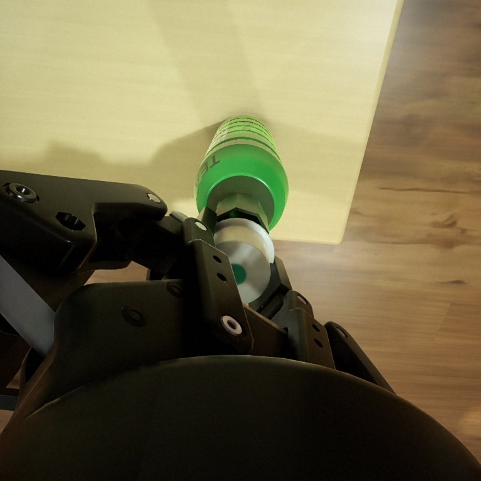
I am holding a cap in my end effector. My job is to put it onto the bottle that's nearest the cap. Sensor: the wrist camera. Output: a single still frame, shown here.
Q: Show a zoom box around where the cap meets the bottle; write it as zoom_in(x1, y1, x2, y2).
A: zoom_in(190, 170, 310, 290)
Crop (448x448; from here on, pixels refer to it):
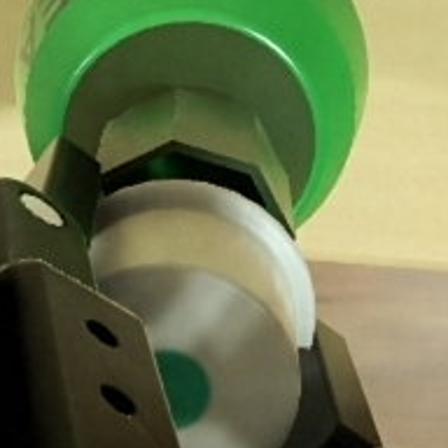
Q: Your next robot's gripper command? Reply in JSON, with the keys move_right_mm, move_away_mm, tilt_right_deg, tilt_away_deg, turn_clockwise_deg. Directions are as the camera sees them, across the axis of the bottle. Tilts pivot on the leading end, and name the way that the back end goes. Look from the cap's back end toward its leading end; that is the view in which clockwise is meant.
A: {"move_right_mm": 0.4, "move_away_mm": -7.3, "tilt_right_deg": 1, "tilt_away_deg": 7, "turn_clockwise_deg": 0}
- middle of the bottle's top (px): x=182, y=245
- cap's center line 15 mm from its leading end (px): x=169, y=359
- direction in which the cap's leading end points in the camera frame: [0.04, -0.34, 0.94]
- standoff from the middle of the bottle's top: 4.9 mm
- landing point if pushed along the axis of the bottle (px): x=176, y=293
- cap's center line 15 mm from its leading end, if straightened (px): x=171, y=374
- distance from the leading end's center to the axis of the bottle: 7.3 mm
